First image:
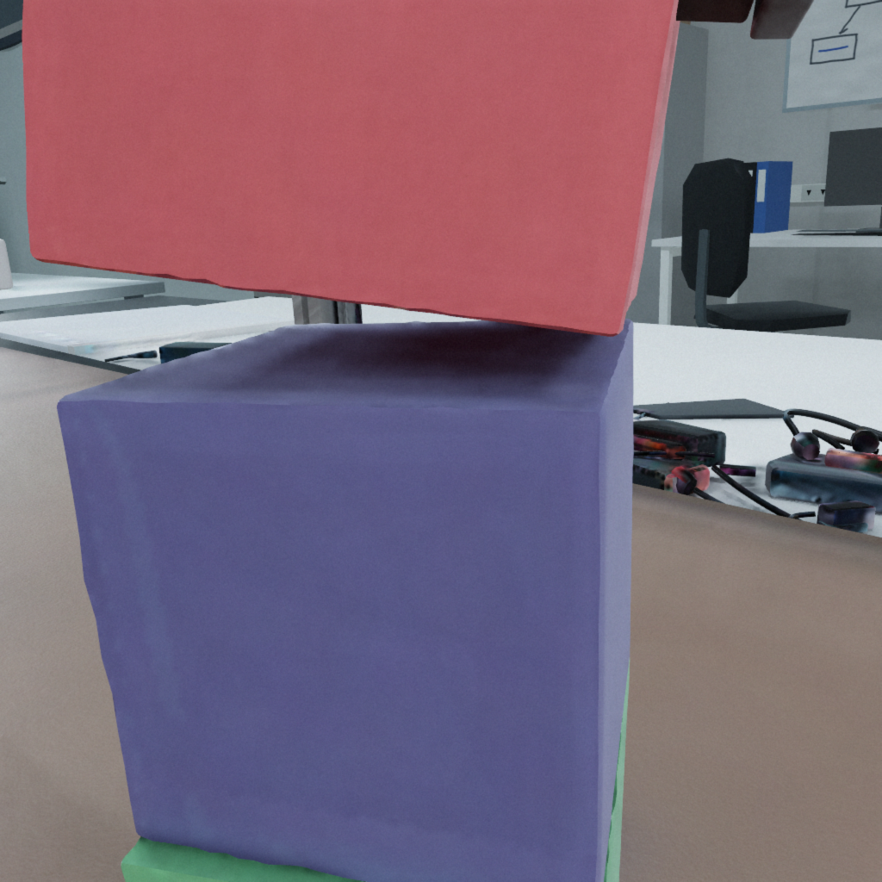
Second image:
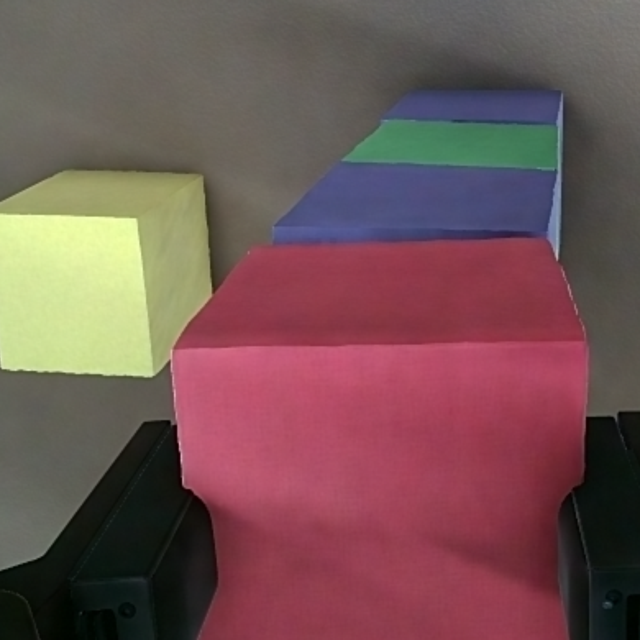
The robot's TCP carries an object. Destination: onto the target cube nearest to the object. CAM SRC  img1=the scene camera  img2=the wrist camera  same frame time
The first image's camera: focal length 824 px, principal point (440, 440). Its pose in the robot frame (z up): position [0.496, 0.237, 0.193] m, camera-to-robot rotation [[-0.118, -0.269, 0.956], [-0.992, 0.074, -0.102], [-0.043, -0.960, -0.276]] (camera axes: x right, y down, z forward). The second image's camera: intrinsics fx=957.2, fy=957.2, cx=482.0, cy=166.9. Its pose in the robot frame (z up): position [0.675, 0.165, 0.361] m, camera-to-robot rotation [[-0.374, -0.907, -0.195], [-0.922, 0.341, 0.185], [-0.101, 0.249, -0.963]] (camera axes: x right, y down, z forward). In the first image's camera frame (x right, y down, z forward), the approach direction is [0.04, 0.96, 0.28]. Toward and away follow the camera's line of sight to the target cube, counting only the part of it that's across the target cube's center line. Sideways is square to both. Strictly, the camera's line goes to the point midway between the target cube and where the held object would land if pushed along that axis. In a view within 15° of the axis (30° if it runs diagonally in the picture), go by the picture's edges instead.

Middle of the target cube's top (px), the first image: (395, 349)
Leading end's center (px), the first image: (393, 287)
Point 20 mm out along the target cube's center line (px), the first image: (386, 190)
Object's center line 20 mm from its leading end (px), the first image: (408, 122)
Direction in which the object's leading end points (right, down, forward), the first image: [-0.11, 0.96, 0.25]
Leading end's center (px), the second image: (404, 379)
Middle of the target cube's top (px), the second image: (410, 361)
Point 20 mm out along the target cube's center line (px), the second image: (392, 406)
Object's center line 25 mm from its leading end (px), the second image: (398, 434)
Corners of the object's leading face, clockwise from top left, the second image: (248, 243), (549, 235), (550, 505), (266, 516)
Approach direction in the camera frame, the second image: [0.10, -0.25, 0.96]
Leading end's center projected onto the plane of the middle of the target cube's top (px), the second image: (411, 361)
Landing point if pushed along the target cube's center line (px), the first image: (396, 349)
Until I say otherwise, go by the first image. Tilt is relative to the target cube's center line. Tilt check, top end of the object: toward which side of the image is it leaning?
Right
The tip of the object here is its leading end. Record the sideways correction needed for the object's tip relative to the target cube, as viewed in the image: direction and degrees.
Right, 8.7°
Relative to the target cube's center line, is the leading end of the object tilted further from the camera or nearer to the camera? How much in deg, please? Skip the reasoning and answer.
1.2° nearer
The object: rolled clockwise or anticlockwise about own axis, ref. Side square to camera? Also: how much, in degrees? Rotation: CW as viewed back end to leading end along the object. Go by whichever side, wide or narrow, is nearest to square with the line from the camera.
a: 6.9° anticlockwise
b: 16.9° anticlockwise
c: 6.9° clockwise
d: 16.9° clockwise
d
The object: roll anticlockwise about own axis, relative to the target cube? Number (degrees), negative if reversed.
1.1
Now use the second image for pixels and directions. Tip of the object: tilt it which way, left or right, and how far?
6.0° to the right
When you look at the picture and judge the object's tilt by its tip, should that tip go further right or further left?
The tip should go further right.
